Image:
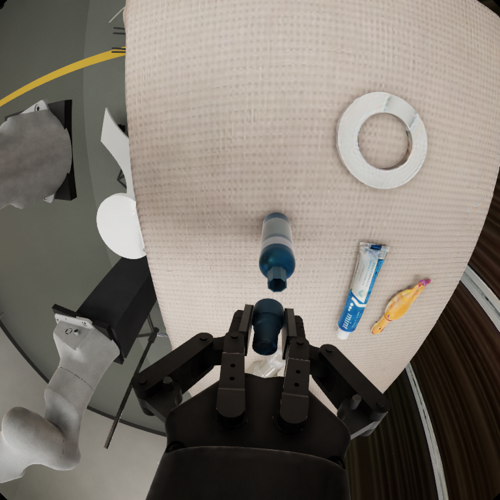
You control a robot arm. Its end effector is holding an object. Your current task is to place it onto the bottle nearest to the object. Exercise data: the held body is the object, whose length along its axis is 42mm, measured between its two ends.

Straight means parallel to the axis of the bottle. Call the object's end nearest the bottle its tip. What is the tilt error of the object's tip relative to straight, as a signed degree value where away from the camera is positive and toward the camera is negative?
+3.2°
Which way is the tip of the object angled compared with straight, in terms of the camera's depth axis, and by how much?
Away from the camera, 3.2°
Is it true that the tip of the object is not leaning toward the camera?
Yes
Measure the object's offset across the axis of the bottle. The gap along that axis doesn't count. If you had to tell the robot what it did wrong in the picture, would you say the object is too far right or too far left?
I'd say it's too far left.
